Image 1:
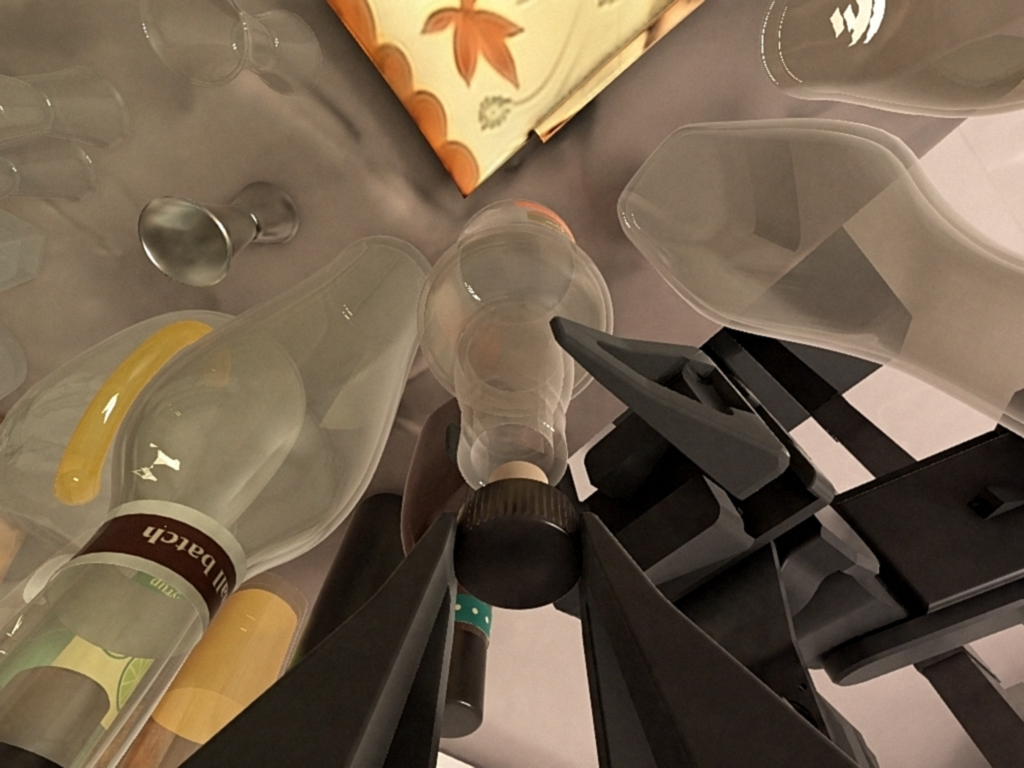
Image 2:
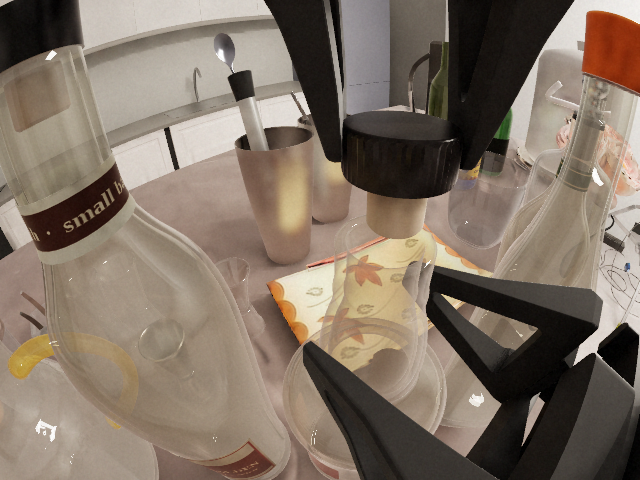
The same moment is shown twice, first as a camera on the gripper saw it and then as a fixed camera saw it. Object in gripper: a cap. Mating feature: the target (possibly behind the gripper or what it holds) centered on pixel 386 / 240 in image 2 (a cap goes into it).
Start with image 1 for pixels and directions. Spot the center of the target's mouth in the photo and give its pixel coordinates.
(512, 460)
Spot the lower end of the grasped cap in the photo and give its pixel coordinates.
(518, 482)
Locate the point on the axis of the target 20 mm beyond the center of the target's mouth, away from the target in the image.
(511, 513)
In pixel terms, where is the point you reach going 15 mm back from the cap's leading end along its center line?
(517, 524)
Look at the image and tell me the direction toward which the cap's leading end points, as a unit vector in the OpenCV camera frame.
[0.01, -0.46, 0.89]
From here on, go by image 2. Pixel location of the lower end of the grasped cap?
(394, 223)
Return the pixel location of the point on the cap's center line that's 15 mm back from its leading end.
(399, 171)
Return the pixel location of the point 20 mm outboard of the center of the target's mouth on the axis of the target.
(392, 176)
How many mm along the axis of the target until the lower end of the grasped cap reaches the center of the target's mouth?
6.9 mm
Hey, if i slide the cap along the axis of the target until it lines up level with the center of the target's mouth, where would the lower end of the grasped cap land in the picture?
(392, 244)
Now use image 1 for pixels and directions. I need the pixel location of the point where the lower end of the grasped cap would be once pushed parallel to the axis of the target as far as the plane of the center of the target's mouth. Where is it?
(518, 466)
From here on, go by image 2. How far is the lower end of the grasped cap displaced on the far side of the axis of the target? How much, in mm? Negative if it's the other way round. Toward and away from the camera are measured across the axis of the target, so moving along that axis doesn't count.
-1.6
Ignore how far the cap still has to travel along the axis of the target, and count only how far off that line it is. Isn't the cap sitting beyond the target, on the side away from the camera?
No
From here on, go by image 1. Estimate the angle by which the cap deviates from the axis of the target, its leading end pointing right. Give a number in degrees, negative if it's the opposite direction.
0
